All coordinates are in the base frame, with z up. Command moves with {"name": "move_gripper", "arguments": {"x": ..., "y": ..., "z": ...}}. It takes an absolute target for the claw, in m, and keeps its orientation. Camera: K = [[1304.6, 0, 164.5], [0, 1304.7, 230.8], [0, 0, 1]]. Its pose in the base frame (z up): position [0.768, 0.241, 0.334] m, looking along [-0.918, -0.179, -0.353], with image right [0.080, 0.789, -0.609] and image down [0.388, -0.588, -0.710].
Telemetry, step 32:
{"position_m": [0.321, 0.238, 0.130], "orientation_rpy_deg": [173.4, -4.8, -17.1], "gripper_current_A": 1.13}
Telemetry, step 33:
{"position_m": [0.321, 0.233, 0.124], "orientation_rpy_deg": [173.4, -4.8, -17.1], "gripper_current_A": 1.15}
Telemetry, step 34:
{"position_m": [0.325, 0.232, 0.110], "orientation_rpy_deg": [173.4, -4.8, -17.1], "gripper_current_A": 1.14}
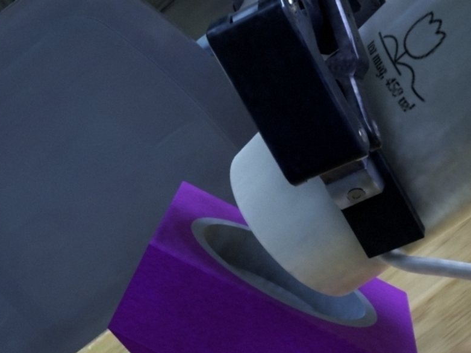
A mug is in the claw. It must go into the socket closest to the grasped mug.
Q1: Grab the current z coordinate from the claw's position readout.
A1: 0.110

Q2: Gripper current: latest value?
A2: 1.14 A

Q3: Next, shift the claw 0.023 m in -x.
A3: {"name": "move_gripper", "arguments": {"x": 0.302, "y": 0.232, "z": 0.110}}

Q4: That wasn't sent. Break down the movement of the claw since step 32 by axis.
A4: [0.004, -0.006, -0.020]
